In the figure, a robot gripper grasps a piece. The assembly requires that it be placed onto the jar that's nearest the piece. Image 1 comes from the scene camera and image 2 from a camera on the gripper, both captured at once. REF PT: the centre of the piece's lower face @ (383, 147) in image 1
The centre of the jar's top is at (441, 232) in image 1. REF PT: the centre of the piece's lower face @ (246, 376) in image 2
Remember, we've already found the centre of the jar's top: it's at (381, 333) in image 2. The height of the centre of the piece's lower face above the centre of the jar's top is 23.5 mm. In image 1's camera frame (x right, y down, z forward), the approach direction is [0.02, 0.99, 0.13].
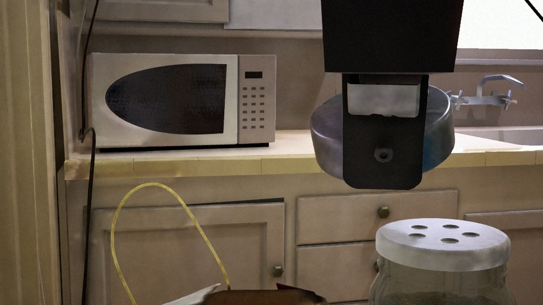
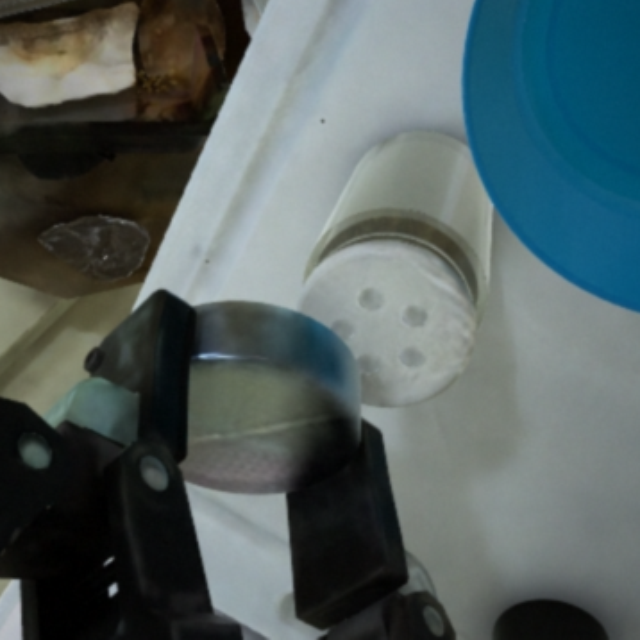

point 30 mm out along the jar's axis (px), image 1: (443, 133)
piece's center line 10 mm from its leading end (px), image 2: (242, 417)
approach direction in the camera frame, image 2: [0.30, -0.44, 0.85]
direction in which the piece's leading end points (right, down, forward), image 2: [0.11, -0.74, 0.66]
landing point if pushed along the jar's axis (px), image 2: (274, 322)
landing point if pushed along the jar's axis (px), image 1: (383, 218)
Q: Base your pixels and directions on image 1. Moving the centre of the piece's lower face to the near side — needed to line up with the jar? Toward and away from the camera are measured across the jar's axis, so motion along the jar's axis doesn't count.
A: yes
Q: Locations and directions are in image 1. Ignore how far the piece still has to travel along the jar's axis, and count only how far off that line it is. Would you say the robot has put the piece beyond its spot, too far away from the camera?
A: Yes
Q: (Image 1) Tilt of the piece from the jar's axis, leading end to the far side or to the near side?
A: far side
